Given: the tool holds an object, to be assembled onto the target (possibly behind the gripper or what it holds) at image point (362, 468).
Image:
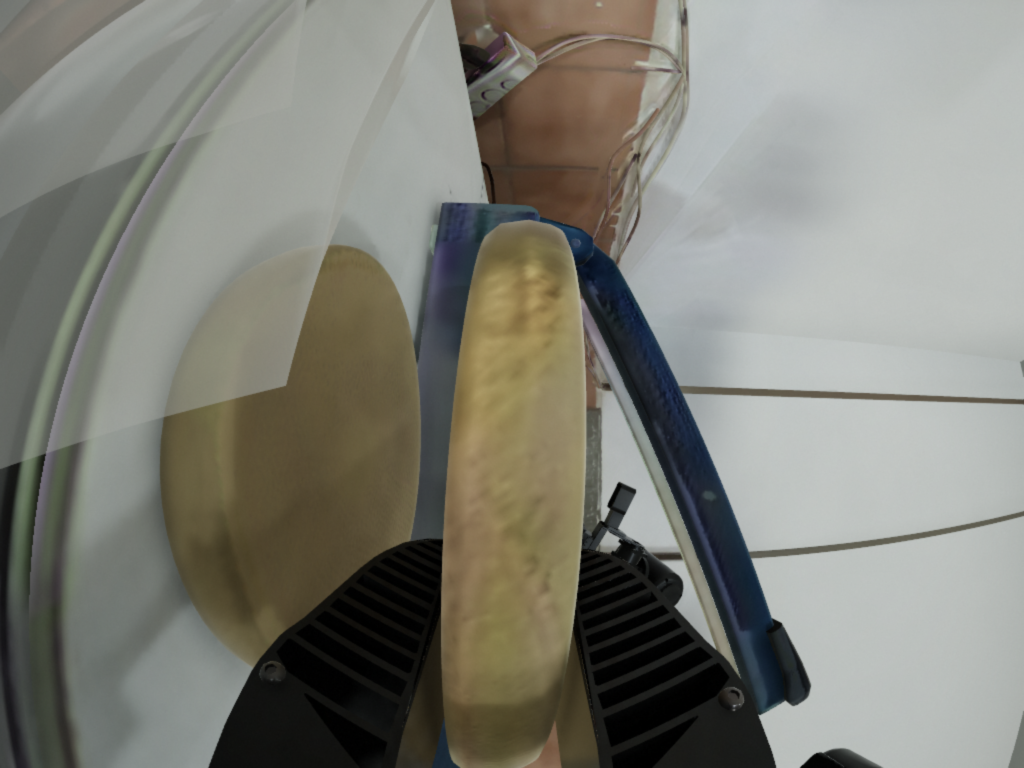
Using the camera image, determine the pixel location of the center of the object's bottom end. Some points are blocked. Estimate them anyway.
(477,496)

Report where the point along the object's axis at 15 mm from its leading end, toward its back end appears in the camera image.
(532,499)

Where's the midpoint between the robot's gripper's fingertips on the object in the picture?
(507,578)

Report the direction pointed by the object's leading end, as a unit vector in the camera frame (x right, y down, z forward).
[-1.00, -0.06, 0.00]

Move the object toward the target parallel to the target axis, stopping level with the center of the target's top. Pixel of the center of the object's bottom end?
(334,482)

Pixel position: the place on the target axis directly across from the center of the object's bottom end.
(489,479)

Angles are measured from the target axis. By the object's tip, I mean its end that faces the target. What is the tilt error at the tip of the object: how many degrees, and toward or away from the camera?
6° toward the camera

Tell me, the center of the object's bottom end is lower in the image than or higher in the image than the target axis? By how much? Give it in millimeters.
lower, 5 mm

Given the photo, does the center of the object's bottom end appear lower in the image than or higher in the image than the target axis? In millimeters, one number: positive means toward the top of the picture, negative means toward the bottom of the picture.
-5

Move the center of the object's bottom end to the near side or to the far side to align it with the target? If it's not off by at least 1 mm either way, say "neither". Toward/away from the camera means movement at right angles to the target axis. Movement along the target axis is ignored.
far side

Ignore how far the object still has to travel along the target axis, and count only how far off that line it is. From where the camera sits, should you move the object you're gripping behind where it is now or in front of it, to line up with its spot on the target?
Behind
